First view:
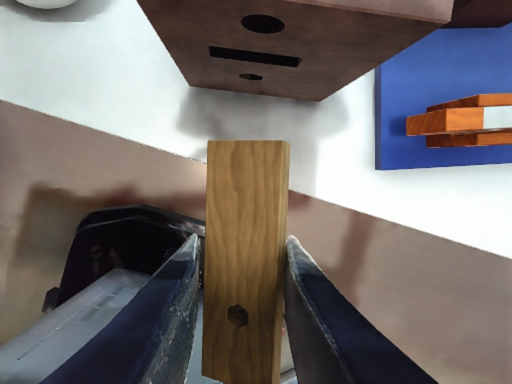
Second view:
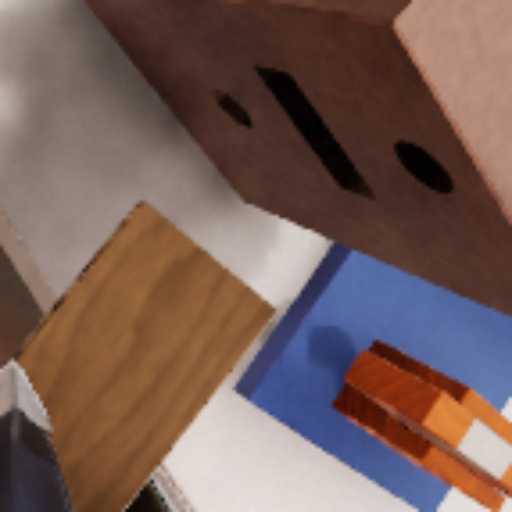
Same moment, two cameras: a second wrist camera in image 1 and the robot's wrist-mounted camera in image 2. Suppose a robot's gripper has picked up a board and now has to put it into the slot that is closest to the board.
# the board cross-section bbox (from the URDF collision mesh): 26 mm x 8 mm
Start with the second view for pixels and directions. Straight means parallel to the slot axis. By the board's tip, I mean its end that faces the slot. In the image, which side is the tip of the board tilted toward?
Left
